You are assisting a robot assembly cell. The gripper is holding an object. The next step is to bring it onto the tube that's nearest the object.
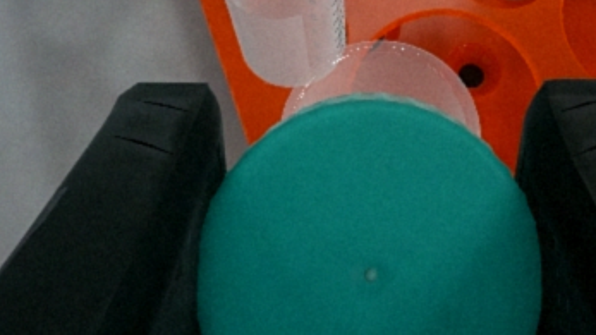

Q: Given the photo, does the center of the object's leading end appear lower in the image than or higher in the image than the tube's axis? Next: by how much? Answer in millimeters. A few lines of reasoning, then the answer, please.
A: Bottom at [370, 246], tube at [380, 133]
Gap along the axis ≈ 7.6 mm
Pushed straight on, it lands at [369, 266]
Its miss has a component of 132.6 px down in the image
Scale that way ≈ 12.53 px/mm
Offset = 132.6 / 12.53 = 10.6 mm
=> Lower, 10.6 mm
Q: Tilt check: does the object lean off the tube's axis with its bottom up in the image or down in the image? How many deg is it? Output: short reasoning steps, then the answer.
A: Bottom at [370, 246]
10 mm back along its center line: [369, 276]
If it were straight, that would be at [371, 214]
The difference has a component of 60.3 px down in the image
At about 17.1 px/mm, that's 60.3 / 17.1 = 3.5 mm
Its rear end leans asin(3.5 / 10) = 20° that way, so its bottom points up in the image
=> Up, 20°
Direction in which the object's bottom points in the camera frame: [-0.01, 0.12, 0.99]
